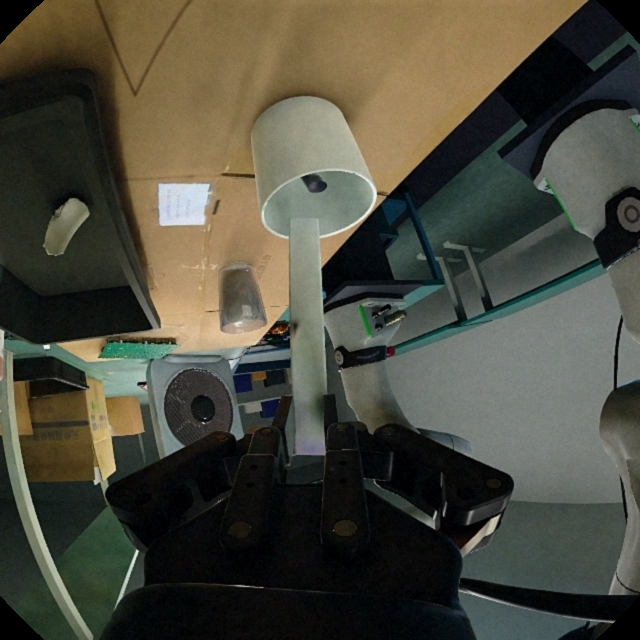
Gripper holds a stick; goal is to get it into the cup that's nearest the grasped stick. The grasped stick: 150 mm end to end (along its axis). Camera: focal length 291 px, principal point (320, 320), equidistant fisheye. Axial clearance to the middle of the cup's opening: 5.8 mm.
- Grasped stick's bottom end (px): (303, 219)
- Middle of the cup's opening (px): (320, 210)
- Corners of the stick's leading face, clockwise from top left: (288, 218), (318, 216), (318, 220), (289, 221)
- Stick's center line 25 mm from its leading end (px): (304, 251)
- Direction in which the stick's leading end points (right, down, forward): [-0.04, -0.97, 0.24]
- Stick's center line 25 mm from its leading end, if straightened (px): (310, 250)

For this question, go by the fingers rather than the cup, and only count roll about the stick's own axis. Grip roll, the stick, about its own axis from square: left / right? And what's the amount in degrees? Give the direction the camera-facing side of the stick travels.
0.5° right

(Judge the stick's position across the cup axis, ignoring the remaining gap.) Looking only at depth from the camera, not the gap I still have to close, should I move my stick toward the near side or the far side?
Toward the far side.

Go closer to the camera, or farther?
Farther.

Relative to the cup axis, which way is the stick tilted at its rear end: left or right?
Left

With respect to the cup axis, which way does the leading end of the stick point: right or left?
Right
